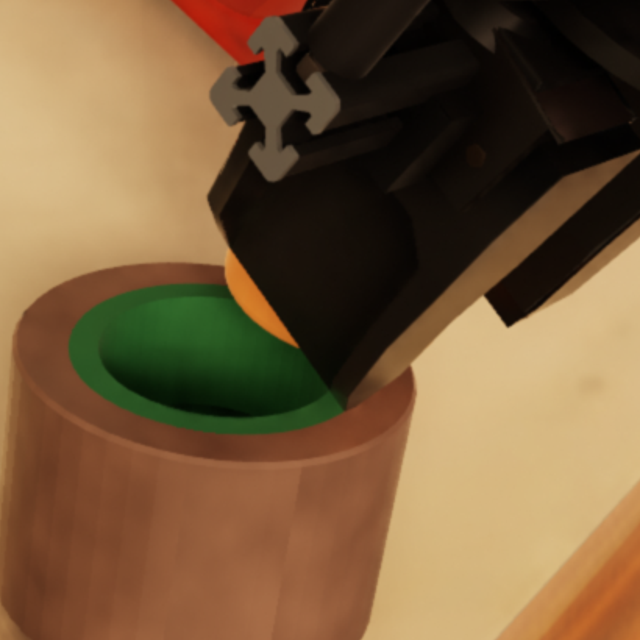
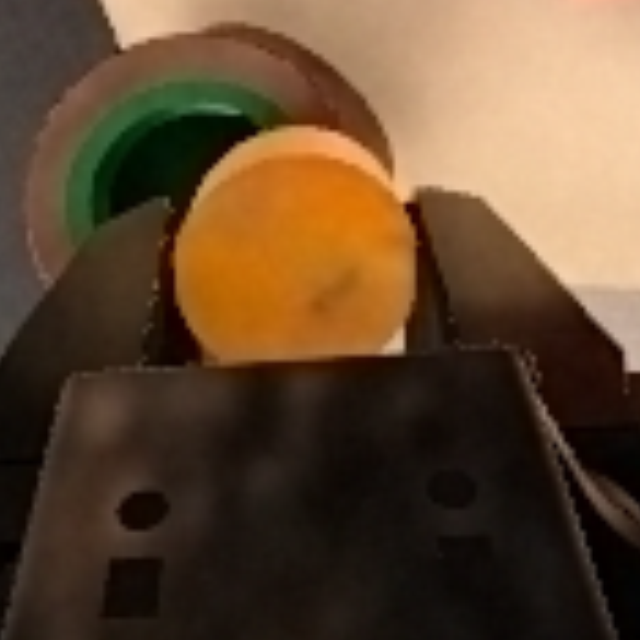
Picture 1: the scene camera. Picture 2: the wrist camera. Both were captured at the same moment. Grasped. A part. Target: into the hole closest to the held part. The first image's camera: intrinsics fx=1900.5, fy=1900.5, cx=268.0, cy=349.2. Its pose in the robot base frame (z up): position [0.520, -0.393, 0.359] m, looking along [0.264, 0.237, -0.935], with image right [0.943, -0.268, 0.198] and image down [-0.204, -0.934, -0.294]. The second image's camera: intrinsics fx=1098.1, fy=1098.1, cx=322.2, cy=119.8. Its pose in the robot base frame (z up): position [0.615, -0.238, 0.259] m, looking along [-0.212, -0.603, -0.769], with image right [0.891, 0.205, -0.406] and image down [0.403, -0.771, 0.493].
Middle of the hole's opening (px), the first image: (216, 353)
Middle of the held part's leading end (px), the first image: (329, 295)
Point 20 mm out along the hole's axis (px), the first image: (240, 194)
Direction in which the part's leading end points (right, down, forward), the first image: [-0.29, 0.77, 0.57]
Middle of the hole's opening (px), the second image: (192, 198)
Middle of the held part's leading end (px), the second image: (295, 222)
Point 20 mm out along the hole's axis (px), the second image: (173, 198)
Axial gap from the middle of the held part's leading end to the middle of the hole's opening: 5 mm
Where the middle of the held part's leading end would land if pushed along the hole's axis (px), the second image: (296, 222)
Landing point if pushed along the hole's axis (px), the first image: (322, 334)

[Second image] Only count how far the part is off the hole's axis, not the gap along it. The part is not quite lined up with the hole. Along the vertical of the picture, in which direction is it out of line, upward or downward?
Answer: Downward

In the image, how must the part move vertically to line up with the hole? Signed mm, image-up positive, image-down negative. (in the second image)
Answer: +3 mm

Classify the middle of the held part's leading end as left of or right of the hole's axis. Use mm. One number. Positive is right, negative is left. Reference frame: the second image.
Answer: +14

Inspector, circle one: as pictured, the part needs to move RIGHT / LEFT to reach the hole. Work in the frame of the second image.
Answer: Left

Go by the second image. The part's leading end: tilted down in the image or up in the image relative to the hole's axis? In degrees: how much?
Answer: Up, 11.4 degrees

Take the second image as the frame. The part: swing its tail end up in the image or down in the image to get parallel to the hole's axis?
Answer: Up

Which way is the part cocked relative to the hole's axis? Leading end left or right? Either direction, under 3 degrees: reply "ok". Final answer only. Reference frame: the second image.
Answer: ok

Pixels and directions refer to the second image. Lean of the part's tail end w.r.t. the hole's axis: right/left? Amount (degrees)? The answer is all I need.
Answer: Right, 1.2 degrees

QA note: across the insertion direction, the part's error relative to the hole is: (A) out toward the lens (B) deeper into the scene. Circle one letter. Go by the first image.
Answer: B

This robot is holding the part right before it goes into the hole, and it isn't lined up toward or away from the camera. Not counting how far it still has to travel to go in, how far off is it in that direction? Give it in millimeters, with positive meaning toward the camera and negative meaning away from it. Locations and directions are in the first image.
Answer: -9 mm
